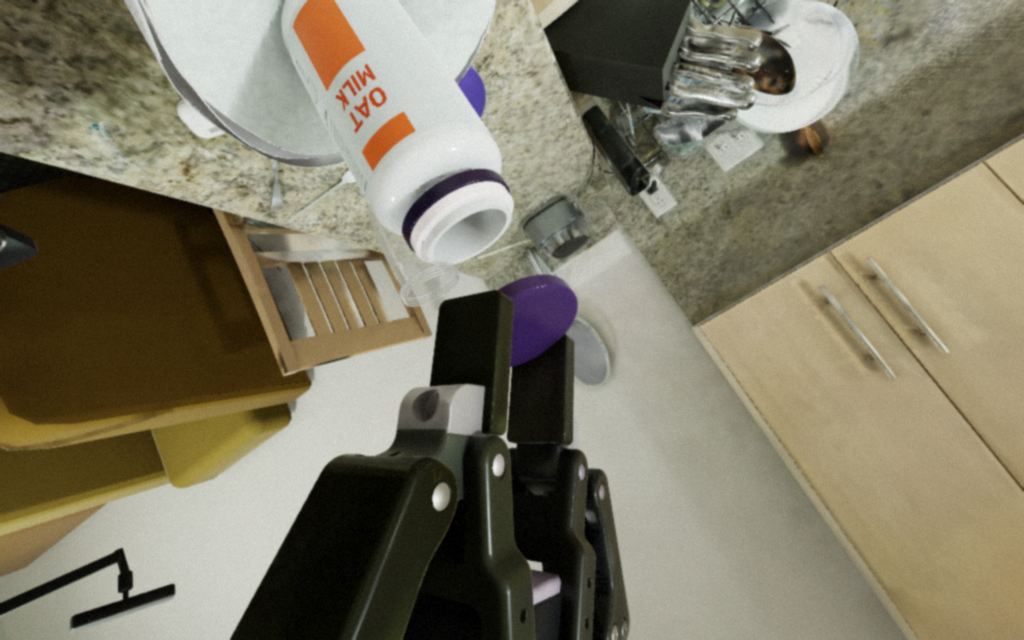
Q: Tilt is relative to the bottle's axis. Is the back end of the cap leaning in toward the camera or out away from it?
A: toward
